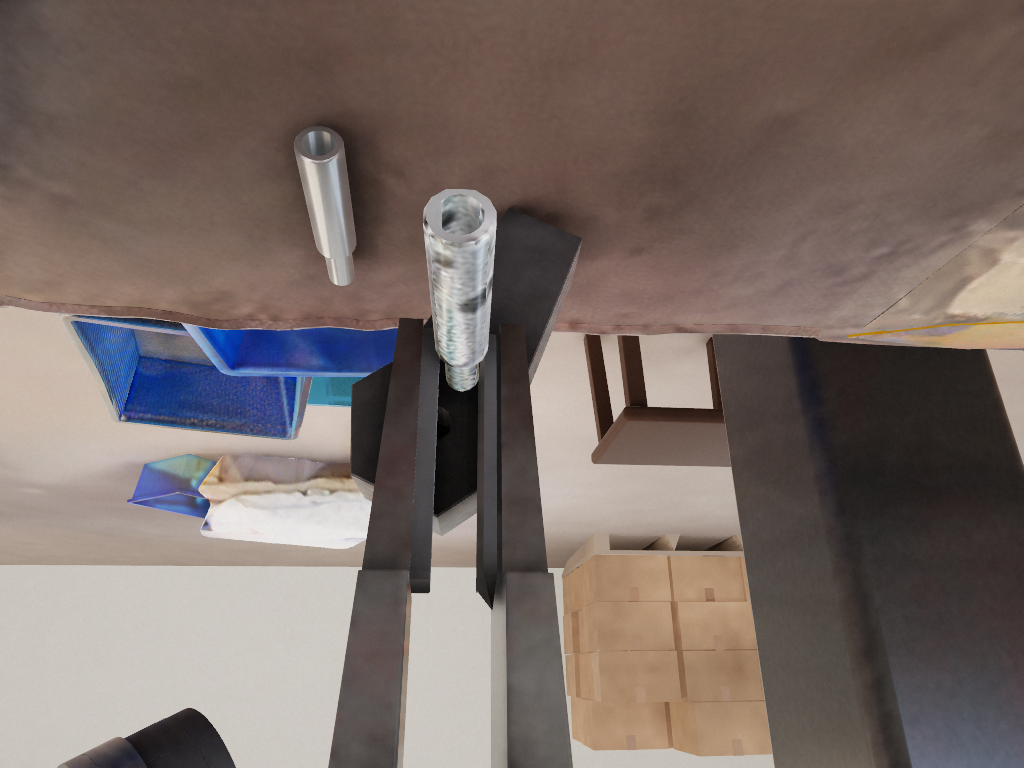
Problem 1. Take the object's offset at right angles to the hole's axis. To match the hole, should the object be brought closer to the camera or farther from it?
Closer
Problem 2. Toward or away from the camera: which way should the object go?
Toward the camera
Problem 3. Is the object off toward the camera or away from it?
away
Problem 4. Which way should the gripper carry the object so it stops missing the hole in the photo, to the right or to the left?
It should carry it to the left.
